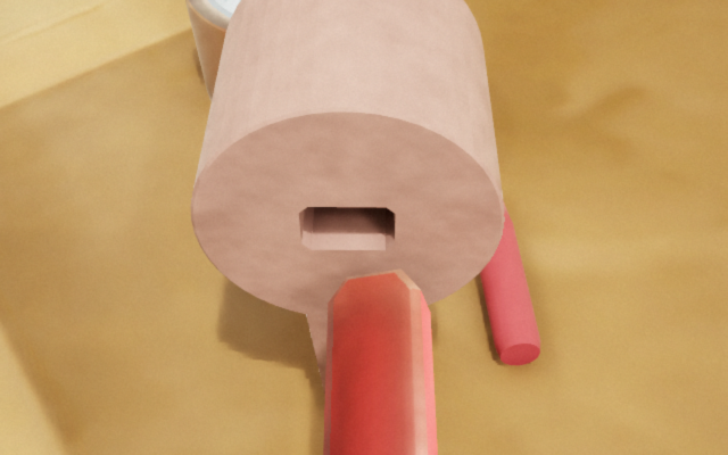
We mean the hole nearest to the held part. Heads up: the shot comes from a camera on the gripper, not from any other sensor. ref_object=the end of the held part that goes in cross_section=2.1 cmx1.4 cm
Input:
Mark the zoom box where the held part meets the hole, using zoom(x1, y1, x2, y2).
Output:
zoom(220, 75, 600, 455)
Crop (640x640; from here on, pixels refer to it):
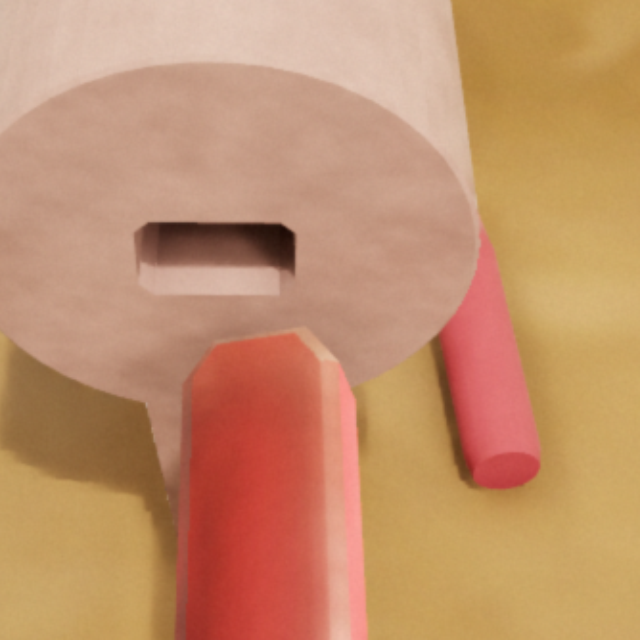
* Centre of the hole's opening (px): (215, 259)
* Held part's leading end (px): (269, 352)
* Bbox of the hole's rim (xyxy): [132, 222, 296, 295]
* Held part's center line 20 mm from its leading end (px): (269, 488)
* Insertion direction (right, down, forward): [0.02, -0.75, 0.67]
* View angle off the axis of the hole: 48°
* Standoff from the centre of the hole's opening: 12 mm
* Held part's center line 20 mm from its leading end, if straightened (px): (269, 480)
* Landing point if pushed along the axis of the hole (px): (269, 284)
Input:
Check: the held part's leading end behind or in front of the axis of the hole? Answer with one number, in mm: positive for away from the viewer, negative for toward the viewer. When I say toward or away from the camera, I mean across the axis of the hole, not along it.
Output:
5
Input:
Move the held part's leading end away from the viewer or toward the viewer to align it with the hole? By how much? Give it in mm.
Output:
5 mm toward
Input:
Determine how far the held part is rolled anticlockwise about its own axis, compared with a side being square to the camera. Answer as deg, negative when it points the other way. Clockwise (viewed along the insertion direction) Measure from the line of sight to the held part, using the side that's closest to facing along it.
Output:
15
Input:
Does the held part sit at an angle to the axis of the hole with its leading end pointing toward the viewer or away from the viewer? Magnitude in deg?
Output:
6° toward
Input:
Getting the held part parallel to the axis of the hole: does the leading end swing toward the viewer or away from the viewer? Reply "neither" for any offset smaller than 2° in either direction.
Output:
Away
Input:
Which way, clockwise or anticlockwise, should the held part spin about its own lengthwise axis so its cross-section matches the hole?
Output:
Clockwise
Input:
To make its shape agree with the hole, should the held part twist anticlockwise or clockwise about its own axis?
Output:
Clockwise
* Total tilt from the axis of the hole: 6°
